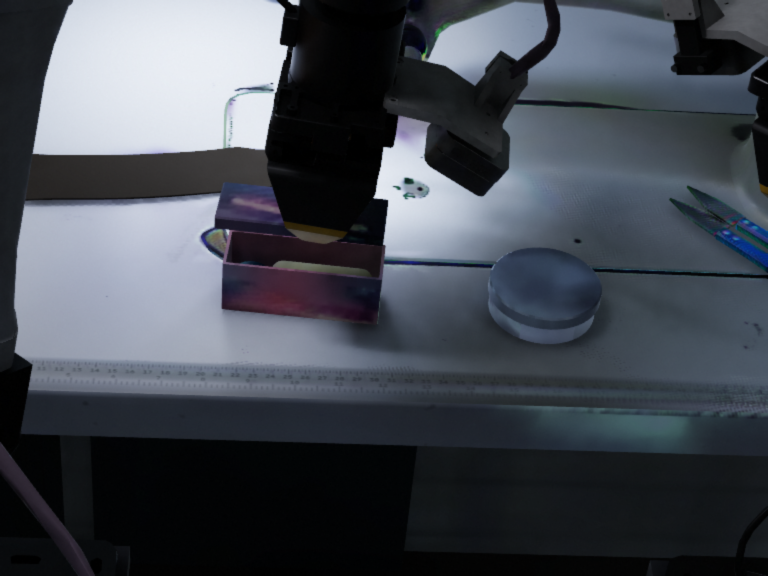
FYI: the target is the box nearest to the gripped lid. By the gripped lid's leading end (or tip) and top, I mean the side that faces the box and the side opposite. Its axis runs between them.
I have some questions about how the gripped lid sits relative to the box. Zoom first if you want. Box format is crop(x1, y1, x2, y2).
crop(170, 40, 520, 390)
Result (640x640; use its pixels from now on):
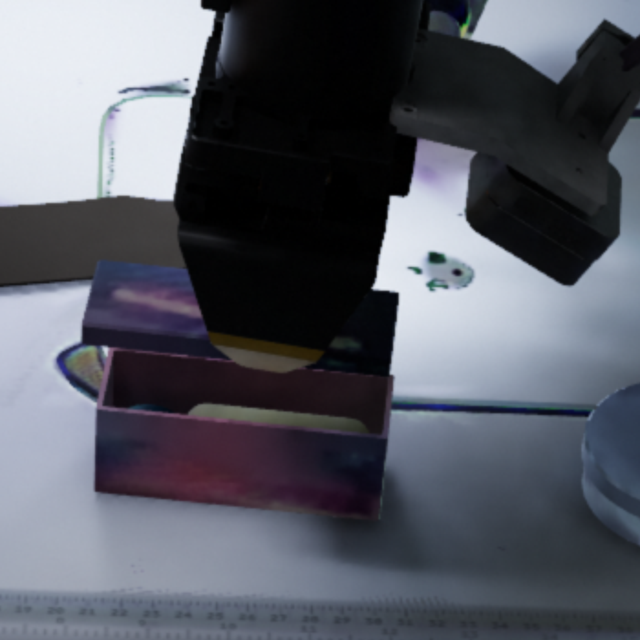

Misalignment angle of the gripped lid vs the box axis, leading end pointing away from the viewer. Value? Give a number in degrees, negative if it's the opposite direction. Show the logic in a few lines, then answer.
If it were straight, the gripped lid would be seen about 52° from end-on
It's seen about 54° from end-on
Its top leans 54 - 52 = 2° away from the viewer, so its leading end points toward the viewer
So: -2

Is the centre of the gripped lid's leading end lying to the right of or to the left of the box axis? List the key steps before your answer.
Leading end at x=241, y=327, box at x=246, y=392
Gap along the axis ≈ 26.9 mm
Pushed straight on, it lands at x=237, y=392
Its miss has a component of 8.7 px to the left
Scale that way ≈ 3.1 px/mm
Offset = 8.7 / 3.1 = 2.8 mm
So: left

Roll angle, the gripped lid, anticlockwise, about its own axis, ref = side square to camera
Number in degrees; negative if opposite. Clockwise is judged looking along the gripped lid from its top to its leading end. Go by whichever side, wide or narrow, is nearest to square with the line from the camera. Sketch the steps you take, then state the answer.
Across its leading end, its midline runs from x=89, y=310 to x=393, y=343
Square to the camera, that would run from x=87, y=317 to x=394, y=336
So it's rolled about 4° clockwise
So: -4

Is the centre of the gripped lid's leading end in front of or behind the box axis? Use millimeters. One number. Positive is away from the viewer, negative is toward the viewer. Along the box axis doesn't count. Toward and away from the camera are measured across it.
-0.5

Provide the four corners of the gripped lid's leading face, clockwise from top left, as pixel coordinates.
x=97, y=278, x=397, y=310, x=389, y=377, x=80, y=344

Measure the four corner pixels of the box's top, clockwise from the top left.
x=109, y=346, x=392, y=375, x=385, y=438, x=96, y=409

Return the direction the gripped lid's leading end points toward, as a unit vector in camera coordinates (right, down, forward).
[-0.08, 0.79, 0.61]

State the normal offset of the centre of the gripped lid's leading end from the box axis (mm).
2.9
